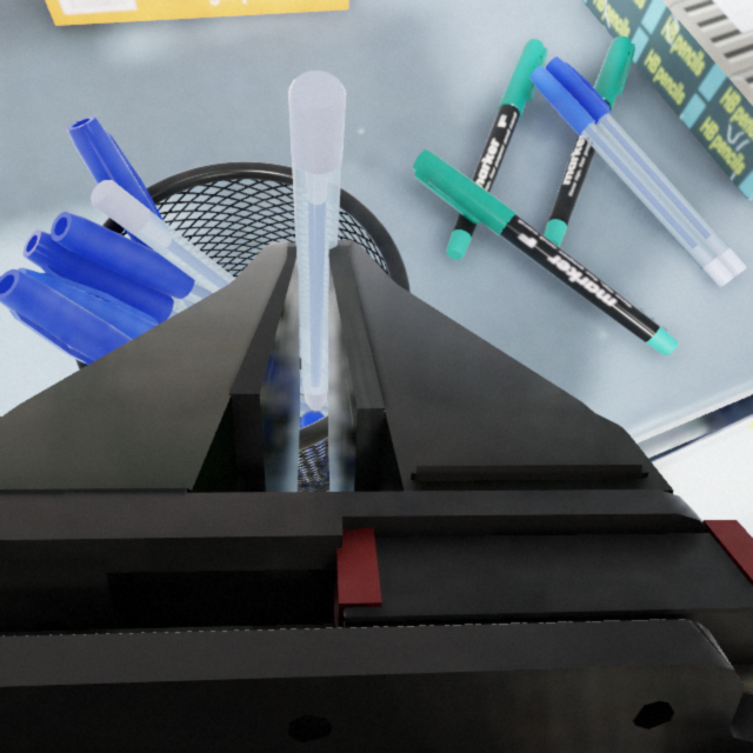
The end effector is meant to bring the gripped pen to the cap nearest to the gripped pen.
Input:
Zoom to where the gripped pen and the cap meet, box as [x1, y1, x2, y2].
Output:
[240, 350, 360, 470]
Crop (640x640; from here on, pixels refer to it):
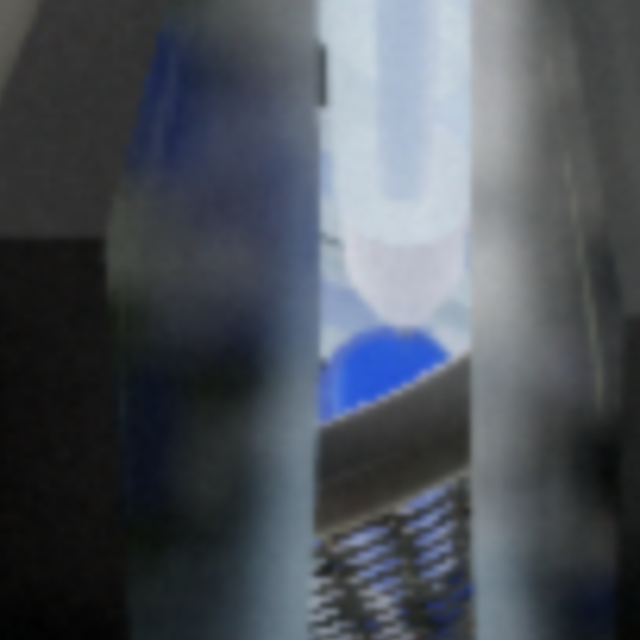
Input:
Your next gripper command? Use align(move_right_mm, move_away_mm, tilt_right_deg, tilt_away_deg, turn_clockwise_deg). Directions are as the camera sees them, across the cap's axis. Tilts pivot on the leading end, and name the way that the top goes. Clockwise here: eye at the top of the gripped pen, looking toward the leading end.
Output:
align(-0.9, 2.9, 0, 0, 0)
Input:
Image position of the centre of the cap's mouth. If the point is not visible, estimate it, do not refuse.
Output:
(390, 394)
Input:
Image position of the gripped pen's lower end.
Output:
(405, 336)
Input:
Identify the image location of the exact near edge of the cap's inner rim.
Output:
(391, 451)
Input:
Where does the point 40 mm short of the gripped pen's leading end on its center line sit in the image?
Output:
(406, 59)
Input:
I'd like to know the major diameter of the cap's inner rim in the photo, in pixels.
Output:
119 px
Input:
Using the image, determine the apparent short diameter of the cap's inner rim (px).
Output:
111 px
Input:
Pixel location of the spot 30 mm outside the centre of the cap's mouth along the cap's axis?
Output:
(386, 222)
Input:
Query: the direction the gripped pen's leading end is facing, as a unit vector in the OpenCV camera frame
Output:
[-0.09, 0.38, 0.92]
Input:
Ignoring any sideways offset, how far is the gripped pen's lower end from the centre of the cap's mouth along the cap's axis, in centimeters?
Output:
1.91 cm
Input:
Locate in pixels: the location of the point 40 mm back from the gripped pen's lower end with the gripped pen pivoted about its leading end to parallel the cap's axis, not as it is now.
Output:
(402, 56)
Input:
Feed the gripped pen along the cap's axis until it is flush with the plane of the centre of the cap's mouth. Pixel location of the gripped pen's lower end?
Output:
(406, 437)
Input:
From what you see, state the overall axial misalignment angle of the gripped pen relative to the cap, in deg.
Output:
0.4 degrees
